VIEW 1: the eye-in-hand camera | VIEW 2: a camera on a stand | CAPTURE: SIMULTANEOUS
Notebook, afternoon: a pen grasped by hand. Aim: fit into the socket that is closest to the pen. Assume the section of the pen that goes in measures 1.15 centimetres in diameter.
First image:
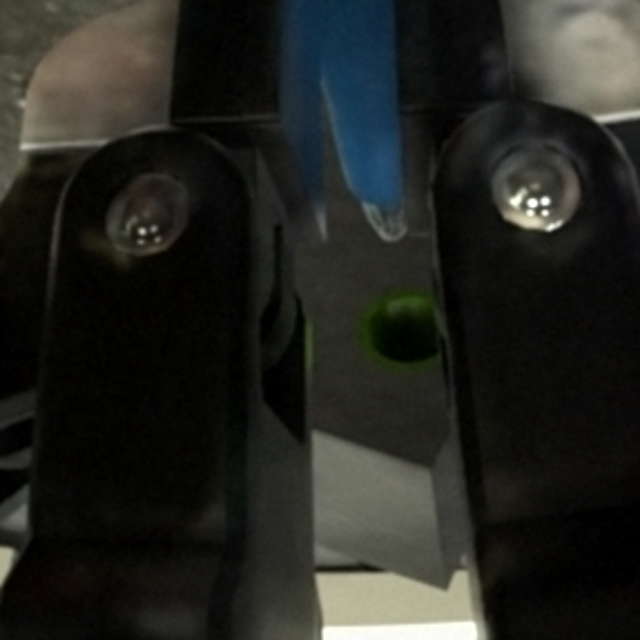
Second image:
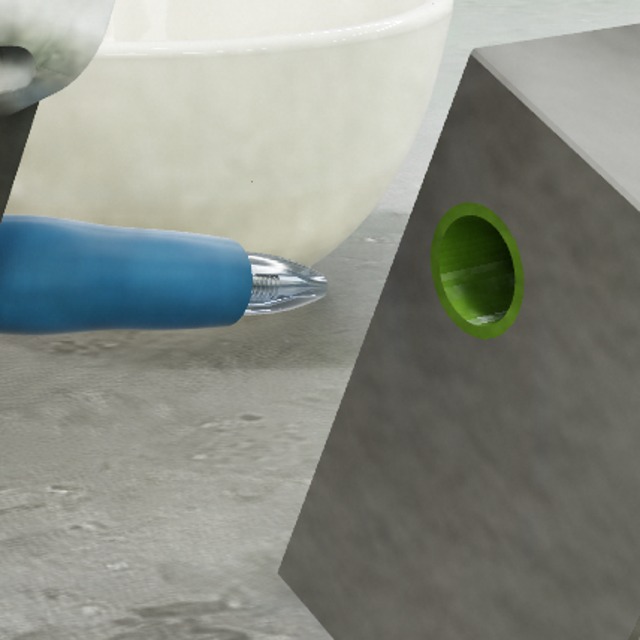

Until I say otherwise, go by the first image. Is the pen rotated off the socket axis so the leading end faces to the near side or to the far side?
far side

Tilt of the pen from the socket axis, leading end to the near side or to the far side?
far side

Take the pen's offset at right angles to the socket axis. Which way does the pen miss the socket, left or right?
left

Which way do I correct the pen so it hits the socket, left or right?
right

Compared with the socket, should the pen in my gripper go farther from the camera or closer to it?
It should go farther from the camera.

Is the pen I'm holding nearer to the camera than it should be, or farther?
It's nearer than it should be.
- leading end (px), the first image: (393, 233)
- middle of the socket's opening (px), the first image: (410, 329)
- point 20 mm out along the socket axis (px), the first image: (399, 240)
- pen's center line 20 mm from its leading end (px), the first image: (381, 142)
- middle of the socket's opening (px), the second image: (476, 270)
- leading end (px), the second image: (319, 284)
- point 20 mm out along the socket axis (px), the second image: (344, 300)
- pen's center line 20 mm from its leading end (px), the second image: (174, 279)
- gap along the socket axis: 24.1 mm
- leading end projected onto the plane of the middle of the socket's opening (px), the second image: (480, 249)
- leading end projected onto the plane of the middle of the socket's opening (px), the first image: (407, 342)

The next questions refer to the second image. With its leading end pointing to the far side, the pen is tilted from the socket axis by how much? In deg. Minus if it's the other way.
3

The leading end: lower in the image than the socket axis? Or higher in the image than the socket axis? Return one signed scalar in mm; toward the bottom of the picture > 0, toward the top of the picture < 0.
-2.3
